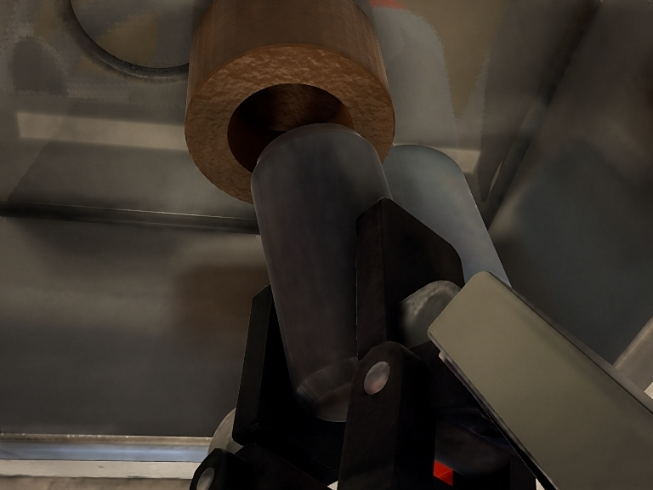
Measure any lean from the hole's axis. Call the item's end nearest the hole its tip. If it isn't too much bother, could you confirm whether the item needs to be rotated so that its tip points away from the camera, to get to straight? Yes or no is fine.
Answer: Yes

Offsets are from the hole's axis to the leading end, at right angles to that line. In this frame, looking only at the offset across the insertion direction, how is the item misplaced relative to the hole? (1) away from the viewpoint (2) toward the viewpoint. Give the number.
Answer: 2

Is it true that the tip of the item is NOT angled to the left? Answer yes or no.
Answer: no

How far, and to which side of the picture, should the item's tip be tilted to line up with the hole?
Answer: 8° to the right

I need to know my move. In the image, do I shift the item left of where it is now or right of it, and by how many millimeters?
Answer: Left of it, 4.0 mm

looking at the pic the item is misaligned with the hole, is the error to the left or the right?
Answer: to the right
